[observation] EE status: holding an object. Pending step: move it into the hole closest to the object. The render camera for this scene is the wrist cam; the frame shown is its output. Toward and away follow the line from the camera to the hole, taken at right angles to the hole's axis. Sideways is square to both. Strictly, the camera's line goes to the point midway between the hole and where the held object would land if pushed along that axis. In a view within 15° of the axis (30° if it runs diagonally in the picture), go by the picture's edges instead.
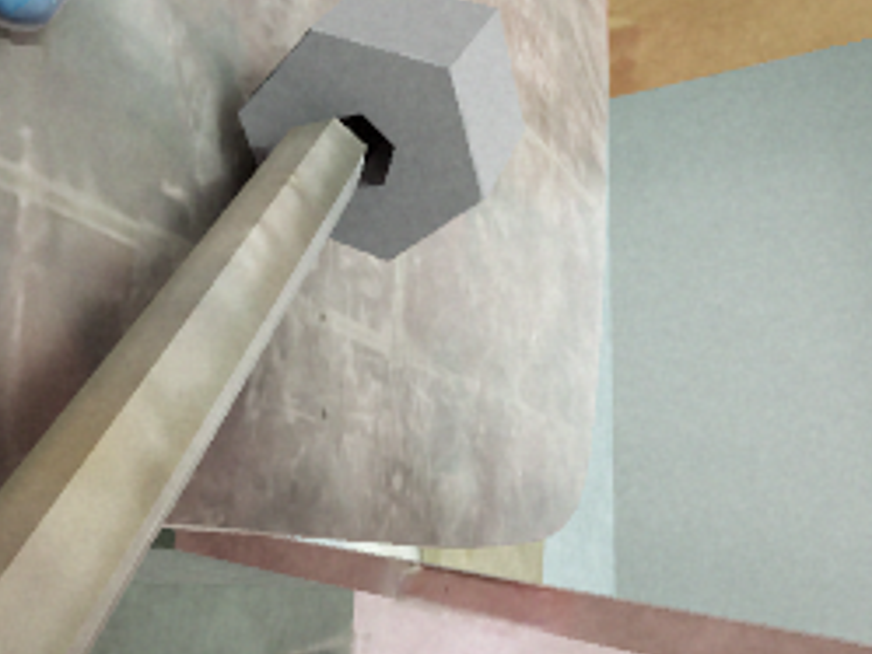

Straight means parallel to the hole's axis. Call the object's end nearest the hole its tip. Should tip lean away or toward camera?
toward

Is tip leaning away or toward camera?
away

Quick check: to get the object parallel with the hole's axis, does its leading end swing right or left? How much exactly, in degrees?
right, 4 degrees

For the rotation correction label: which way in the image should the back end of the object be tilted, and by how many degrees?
Left, 4°

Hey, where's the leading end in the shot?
[327, 153]

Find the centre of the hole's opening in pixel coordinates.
[352, 153]

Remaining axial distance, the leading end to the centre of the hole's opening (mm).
8 mm

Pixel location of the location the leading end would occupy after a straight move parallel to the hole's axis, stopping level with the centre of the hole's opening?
[339, 139]
